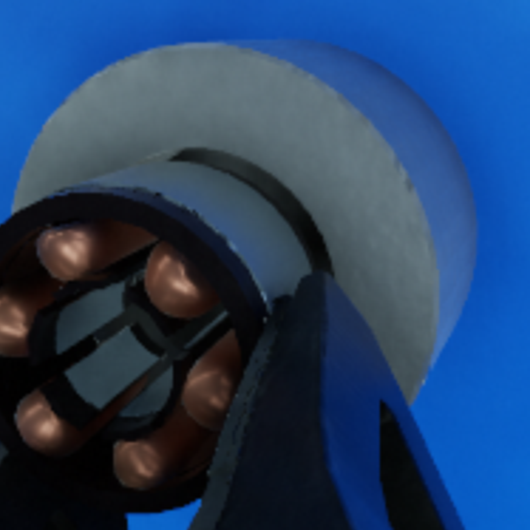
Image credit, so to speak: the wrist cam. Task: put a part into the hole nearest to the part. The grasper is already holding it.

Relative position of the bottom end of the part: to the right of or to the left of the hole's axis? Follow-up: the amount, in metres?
Left, 0.0003 m
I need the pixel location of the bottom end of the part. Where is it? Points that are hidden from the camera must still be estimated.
(187, 300)
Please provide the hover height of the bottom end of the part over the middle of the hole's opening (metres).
0.0032 m
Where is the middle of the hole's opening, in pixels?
(199, 291)
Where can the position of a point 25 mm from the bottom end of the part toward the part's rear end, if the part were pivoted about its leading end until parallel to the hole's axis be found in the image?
(82, 367)
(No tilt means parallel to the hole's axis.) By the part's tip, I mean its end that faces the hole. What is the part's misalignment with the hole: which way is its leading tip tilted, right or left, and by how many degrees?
Left, 4 degrees
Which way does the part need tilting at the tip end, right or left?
Right
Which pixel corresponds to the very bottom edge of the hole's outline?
(199, 419)
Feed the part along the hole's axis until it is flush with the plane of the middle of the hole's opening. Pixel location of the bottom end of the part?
(197, 293)
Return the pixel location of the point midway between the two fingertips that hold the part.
(183, 379)
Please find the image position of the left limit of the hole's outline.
(78, 275)
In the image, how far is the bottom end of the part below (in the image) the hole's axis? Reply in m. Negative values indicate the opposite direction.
0.0003
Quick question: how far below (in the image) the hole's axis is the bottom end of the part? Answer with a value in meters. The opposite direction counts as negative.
0.0003
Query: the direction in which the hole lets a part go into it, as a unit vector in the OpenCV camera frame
[0.42, -0.33, 0.85]
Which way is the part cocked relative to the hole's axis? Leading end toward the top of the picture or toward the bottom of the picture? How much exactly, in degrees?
Down, 1°
